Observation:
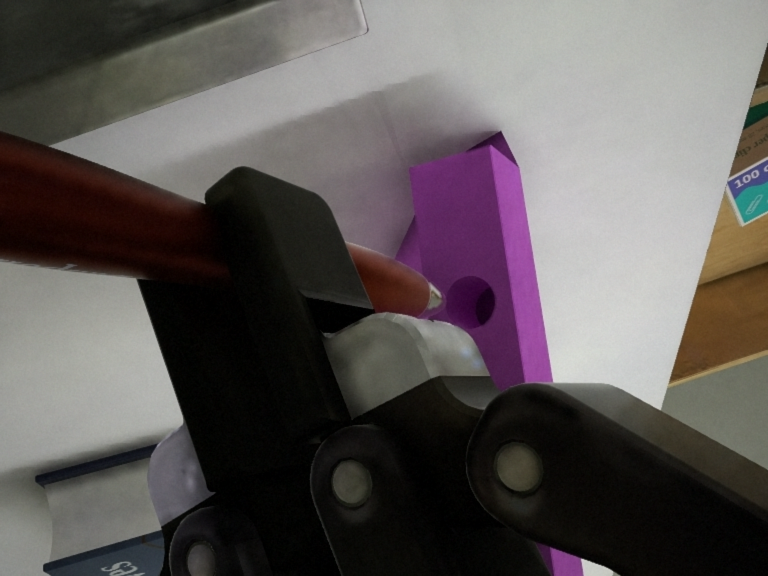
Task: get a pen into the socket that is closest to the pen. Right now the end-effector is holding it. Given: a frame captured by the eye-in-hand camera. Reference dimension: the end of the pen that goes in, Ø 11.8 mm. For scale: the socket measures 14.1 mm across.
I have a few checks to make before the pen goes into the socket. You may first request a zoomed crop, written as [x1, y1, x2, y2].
[300, 170, 560, 430]
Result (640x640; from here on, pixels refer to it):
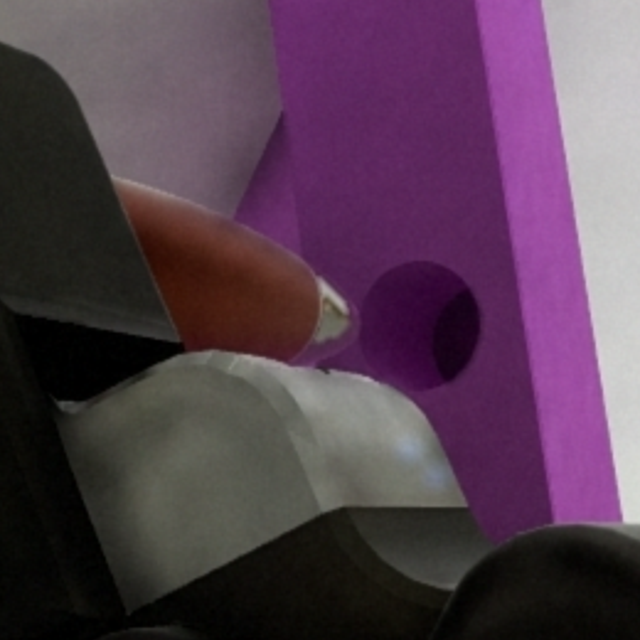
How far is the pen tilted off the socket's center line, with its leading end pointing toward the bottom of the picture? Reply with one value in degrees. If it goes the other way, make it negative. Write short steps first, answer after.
Leading end at [343, 325]
30 mm back along its center line: [185, 286]
If it were straight, that would be at [189, 291]
The difference has a component of 4.6 px toward the top of the picture
At about 12.99 px/mm, that's 4.6 / 12.99 = 0.4 mm
Its tail end leans asin(0.4 / 30) = 1° that way, so its leading end points toward the bottom of the picture
=> 1
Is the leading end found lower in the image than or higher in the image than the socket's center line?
lower
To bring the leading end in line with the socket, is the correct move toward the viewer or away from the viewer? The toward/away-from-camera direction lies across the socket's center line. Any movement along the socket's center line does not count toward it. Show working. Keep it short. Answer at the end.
Leading end at [343, 325], socket at [417, 325]
Gap along the axis ≈ 32.1 mm
Pushed straight in, it lands at [462, 352]
Its miss has a component of 49.2 px toward the viewer
Scale that way ≈ 8.79 px/mm
Offset = 49.2 / 8.79 = 5.6 mm
=> away
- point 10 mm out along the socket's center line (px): [383, 317]
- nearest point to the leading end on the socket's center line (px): [293, 295]
